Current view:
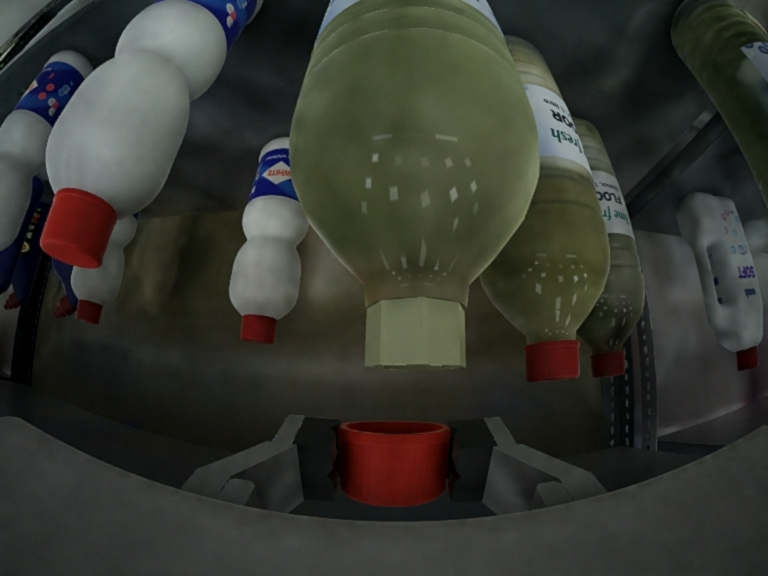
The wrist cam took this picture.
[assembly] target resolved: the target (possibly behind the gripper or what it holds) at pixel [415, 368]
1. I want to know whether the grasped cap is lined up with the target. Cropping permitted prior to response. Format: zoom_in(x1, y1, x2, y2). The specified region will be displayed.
zoom_in(290, 320, 540, 570)
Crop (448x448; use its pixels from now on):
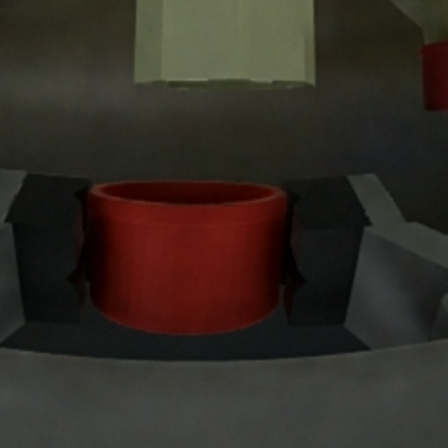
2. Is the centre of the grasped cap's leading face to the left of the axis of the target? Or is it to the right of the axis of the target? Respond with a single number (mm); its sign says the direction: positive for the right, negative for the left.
-5
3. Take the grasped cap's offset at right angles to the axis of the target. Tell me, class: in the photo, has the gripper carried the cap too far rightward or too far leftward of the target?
It has carried it too far leftward.
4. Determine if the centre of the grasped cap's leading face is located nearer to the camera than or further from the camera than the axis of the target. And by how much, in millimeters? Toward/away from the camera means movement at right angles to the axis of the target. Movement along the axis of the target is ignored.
Unclear from this view: somewhere between 1 mm further and 16 mm further. A closer look or another angle would help.
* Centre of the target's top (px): [224, 86]
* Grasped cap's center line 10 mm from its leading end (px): [185, 253]
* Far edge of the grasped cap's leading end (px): [189, 180]
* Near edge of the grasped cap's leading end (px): [183, 206]
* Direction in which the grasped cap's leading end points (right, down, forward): [0.02, -0.96, 0.29]
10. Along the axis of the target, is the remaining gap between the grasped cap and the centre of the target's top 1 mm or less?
No
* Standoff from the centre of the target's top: 16 mm
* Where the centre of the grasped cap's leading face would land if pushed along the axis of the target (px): [189, 89]
